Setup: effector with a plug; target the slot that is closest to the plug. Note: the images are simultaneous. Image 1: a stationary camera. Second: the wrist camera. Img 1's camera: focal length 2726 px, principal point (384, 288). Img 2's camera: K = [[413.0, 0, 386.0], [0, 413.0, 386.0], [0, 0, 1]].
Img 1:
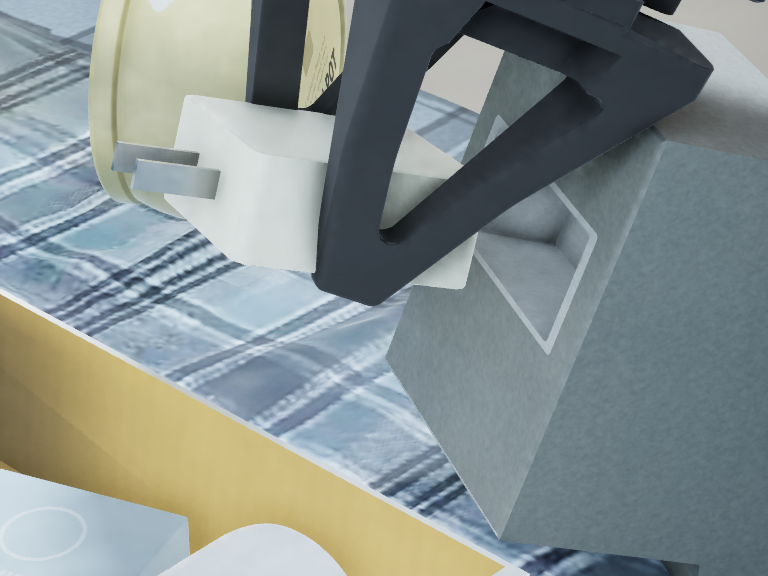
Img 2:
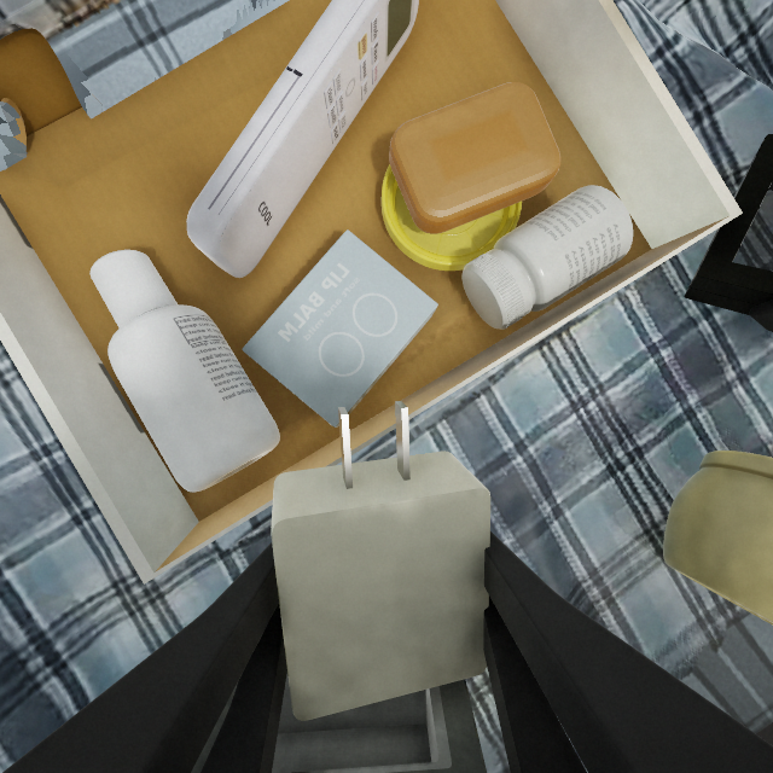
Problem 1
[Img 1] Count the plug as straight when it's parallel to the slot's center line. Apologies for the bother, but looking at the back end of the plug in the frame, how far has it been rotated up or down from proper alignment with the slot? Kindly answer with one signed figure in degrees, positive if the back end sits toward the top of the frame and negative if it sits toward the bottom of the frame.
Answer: -3°
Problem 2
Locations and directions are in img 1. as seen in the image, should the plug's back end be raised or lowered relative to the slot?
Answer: it should be raised.
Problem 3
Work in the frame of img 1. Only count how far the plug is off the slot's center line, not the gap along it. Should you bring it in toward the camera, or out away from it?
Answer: In toward the camera
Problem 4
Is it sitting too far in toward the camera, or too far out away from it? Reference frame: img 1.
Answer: Too far out away from it
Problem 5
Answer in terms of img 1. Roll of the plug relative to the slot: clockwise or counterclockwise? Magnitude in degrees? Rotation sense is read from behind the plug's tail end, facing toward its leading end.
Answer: 11° counterclockwise
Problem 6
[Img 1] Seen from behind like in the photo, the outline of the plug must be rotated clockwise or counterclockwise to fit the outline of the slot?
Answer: clockwise
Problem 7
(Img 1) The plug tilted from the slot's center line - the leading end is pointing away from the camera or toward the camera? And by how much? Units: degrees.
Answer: 1° toward
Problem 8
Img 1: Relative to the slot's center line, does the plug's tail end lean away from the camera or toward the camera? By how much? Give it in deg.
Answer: 1° away
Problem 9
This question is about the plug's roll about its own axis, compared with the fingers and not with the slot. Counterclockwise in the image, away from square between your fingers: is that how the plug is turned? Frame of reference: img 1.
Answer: Yes
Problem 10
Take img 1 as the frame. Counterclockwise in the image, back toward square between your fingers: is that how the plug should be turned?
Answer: No
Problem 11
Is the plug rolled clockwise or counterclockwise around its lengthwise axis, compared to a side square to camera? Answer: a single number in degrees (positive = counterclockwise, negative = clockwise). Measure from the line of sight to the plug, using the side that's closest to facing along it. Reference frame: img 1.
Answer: -13
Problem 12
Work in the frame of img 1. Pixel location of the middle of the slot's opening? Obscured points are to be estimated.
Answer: (522, 231)
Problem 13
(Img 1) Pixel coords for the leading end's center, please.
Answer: (436, 205)
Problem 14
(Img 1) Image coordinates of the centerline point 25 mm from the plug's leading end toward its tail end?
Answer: (321, 190)
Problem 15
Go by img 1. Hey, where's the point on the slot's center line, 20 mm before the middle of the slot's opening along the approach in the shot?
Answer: (432, 215)
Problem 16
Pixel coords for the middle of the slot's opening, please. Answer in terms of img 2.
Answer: (337, 714)
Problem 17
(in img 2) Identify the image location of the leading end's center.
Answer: (385, 659)
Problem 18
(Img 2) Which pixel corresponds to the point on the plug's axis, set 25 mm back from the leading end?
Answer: (381, 572)
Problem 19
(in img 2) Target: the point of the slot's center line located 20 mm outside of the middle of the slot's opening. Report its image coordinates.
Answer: (331, 652)
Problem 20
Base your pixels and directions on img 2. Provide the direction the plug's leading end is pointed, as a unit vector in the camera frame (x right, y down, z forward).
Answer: [0.04, 0.97, 0.23]
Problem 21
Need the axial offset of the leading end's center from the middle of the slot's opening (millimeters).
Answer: 13
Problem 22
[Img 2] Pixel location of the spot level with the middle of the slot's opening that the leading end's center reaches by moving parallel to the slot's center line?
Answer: (387, 697)
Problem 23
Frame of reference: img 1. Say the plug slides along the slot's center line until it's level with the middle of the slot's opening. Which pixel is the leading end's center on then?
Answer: (493, 215)
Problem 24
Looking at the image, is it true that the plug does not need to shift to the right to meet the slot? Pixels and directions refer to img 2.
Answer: Yes
